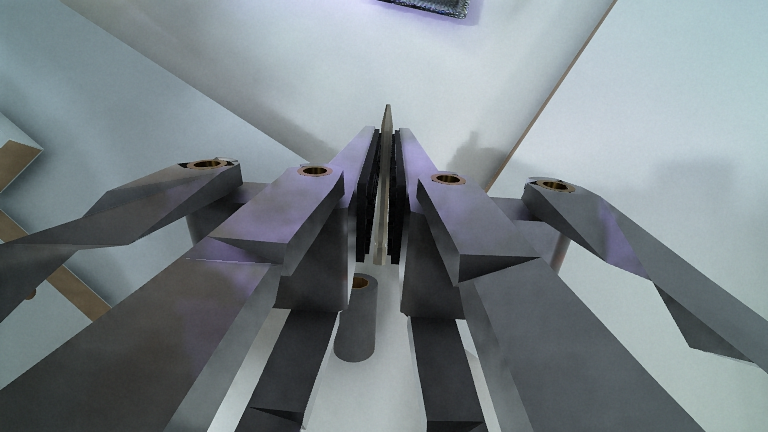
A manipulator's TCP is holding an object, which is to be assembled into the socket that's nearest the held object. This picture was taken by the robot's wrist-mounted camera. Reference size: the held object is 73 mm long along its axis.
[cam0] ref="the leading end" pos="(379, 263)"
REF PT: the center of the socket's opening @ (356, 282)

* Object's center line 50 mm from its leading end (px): (385, 158)
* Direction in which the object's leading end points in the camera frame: [-0.06, 0.98, 0.18]
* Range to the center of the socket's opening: 15.1 cm
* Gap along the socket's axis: 12 mm
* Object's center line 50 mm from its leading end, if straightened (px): (384, 158)
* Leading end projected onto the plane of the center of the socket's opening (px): (378, 285)
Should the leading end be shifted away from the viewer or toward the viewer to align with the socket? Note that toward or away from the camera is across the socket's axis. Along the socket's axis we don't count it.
Away
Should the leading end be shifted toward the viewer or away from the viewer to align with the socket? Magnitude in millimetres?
Away, 2 mm
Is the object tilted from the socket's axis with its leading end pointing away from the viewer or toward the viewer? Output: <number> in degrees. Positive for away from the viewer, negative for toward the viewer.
-4
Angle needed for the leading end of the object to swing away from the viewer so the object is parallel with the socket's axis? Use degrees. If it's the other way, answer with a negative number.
4
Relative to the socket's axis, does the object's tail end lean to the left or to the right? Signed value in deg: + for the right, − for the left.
0
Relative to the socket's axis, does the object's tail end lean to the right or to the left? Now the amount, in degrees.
0°
